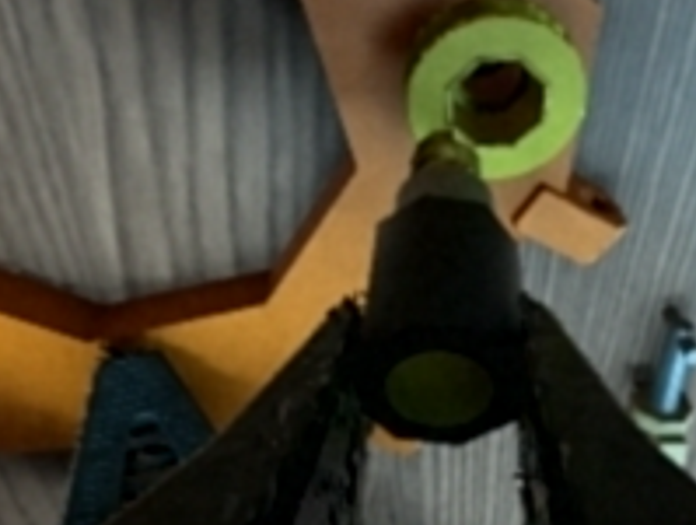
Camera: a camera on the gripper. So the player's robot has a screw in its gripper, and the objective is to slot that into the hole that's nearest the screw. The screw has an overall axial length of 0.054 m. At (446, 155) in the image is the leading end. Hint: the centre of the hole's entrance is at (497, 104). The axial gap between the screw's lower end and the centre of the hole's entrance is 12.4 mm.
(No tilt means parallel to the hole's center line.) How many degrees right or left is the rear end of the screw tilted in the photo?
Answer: 6° left.

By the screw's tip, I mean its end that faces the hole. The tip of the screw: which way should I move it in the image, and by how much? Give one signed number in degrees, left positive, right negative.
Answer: 6°

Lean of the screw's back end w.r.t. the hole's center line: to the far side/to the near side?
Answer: Near side

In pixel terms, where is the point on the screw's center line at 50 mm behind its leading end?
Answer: (440, 368)

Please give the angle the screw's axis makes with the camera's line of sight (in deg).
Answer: 31°

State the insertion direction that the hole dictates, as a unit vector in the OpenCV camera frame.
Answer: [-0.09, -0.59, 0.80]

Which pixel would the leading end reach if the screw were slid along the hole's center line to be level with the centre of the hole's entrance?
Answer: (440, 120)

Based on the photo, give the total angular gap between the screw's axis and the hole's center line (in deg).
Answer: 6°
